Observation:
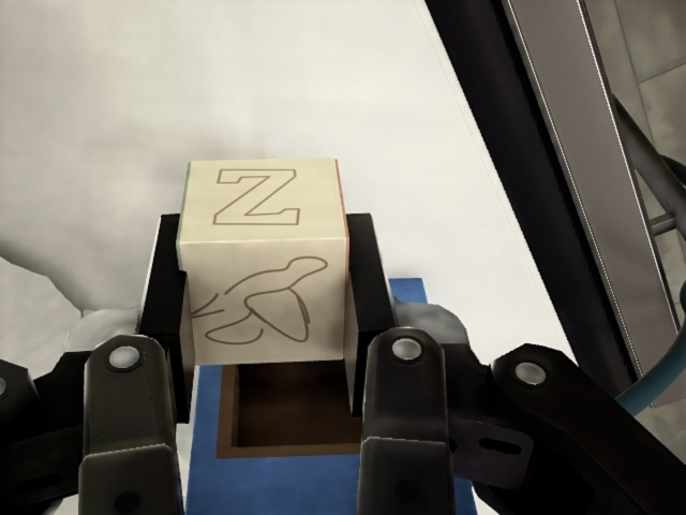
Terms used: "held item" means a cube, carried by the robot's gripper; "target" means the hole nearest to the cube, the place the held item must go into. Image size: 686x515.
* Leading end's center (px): [268, 315]
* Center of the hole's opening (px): [307, 388]
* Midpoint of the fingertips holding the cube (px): [265, 250]
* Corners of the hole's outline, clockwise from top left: [236, 340], [373, 337], [388, 442], [230, 447]
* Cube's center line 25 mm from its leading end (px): [264, 216]
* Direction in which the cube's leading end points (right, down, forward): [-0.02, 0.81, 0.59]
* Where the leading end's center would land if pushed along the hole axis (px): [271, 417]

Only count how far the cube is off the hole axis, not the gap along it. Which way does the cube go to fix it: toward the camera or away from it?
Away from the camera, 9.0 mm.

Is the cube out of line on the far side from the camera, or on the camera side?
On the camera side, 9.0 mm.

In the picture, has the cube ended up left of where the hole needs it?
Yes

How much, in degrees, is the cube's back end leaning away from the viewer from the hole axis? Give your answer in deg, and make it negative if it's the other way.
1.2

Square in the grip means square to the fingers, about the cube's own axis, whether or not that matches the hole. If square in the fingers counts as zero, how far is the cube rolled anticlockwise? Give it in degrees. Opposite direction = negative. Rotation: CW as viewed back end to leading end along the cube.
-0.5
